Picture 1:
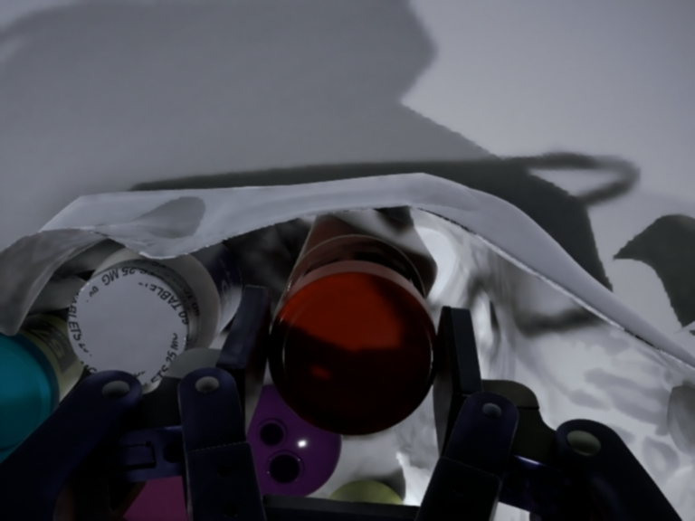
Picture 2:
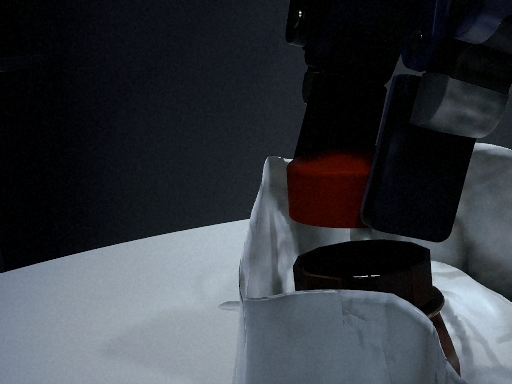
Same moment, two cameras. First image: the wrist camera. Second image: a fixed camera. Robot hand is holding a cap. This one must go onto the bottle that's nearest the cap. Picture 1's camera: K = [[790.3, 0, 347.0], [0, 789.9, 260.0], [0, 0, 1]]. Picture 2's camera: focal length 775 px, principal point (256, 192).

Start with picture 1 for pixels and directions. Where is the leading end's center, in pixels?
(353, 340)
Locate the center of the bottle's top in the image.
(354, 315)
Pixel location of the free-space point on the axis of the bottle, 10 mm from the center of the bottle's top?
(354, 323)
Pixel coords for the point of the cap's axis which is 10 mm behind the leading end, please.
(353, 352)
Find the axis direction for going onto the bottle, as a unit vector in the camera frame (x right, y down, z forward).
[0.01, -0.17, 0.99]
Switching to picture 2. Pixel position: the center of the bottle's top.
(361, 257)
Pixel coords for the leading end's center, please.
(369, 209)
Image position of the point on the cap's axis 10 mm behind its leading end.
(367, 172)
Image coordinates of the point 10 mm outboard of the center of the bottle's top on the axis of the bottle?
(357, 221)
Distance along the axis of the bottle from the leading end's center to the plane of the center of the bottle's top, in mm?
13 mm
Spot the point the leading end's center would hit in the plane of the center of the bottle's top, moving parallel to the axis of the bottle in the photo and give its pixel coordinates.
(373, 254)
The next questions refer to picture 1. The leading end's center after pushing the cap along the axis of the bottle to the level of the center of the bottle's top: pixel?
(353, 327)
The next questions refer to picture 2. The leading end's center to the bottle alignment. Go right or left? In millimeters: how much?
left, 3 mm
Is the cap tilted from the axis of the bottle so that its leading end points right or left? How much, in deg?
left, 2°
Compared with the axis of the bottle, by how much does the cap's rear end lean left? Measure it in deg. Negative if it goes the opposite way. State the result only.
-2
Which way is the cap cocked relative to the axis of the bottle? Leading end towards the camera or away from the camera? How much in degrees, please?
towards, 1°
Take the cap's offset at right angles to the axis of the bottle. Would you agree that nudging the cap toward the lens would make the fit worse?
No
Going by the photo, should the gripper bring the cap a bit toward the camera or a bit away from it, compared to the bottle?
A bit toward the camera, 1 mm.
